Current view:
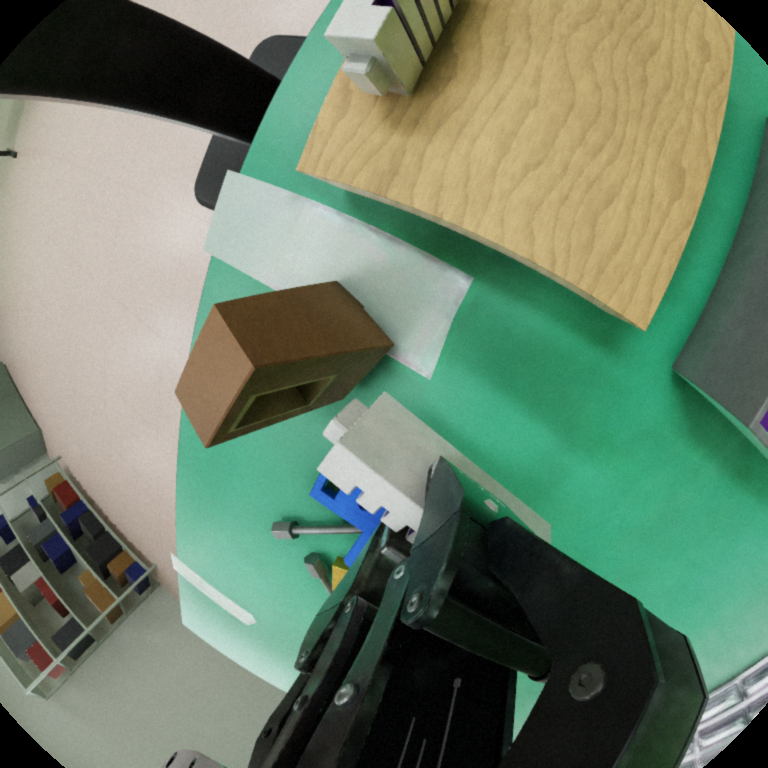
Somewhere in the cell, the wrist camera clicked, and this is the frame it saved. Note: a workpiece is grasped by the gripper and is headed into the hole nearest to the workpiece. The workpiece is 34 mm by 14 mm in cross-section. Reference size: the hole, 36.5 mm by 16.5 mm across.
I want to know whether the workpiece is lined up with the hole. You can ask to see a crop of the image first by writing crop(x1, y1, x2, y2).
crop(170, 270, 470, 570)
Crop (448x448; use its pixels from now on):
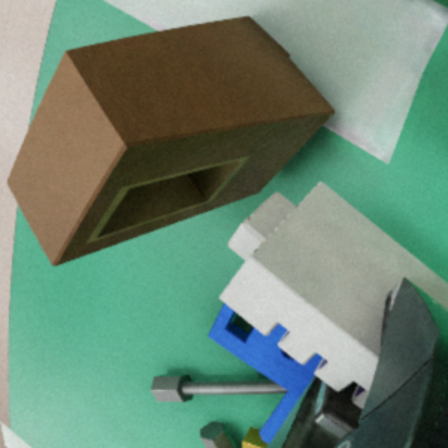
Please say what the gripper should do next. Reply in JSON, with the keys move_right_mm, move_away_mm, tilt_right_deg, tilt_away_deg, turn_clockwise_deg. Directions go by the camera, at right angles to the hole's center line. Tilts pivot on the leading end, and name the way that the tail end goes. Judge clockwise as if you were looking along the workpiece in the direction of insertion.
{"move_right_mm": -10.7, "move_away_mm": 3.9, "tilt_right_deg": -13, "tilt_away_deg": -4, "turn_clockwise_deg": 5}
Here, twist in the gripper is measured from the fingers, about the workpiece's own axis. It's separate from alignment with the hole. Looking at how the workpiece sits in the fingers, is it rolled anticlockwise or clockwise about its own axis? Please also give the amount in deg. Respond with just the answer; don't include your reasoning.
Anticlockwise, 8°
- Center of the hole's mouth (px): (174, 195)
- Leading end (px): (252, 216)
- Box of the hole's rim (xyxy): [96, 159, 243, 237]
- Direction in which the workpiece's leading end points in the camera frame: [-0.78, -0.63, 0.06]
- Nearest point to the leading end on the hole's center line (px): (214, 250)
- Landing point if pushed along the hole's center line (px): (210, 161)
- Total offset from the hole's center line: 11.4 mm
